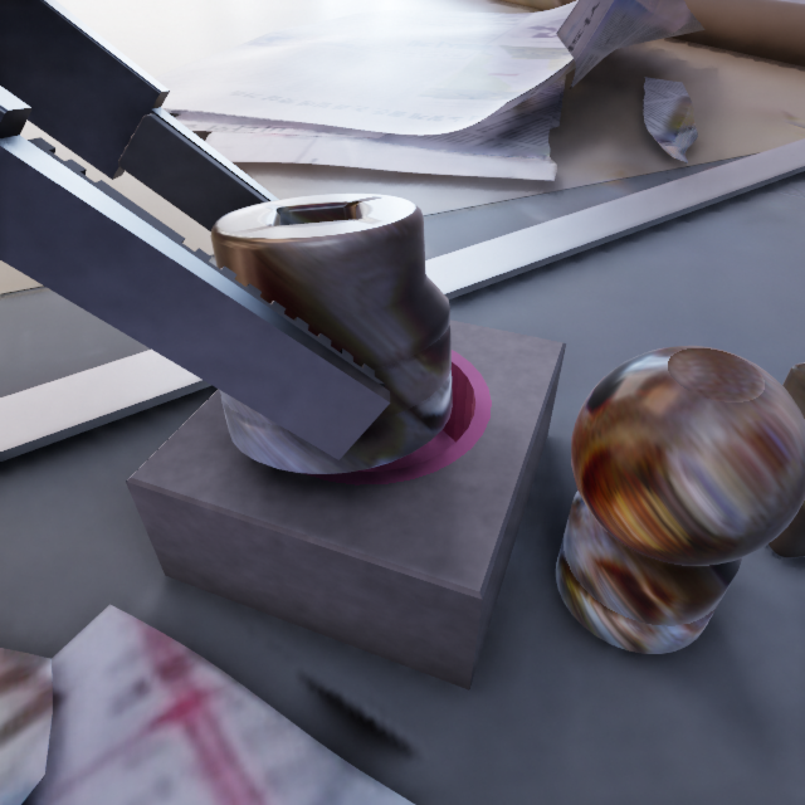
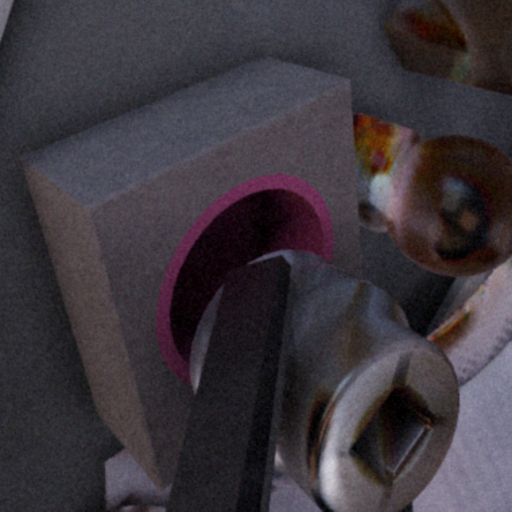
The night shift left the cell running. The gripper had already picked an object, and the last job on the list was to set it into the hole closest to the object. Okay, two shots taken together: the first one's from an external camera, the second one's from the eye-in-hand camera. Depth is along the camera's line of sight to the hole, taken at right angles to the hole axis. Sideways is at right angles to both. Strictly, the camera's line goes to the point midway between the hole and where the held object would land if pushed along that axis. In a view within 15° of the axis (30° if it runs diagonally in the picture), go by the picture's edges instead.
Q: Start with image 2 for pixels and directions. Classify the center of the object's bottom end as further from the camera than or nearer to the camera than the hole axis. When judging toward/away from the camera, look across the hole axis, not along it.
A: further

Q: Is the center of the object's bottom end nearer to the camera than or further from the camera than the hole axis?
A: further

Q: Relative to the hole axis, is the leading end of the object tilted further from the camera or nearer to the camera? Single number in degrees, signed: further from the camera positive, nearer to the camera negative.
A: 11

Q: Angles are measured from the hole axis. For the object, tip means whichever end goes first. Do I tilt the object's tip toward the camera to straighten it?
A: Yes.
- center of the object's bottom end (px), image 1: (341, 412)
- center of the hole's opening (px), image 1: (371, 397)
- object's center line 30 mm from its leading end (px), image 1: (323, 260)
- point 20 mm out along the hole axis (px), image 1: (368, 317)
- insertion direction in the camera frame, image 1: [0.00, 0.77, 0.64]
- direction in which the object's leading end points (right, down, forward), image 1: [0.06, 0.87, 0.49]
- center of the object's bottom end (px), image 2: (273, 340)
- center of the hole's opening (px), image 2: (253, 283)
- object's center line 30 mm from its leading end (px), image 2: (362, 411)
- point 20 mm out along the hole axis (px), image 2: (317, 326)
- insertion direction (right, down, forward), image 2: [-0.61, -0.26, 0.75]
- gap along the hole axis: 5 mm
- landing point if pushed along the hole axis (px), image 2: (257, 328)
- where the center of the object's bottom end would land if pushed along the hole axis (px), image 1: (343, 433)
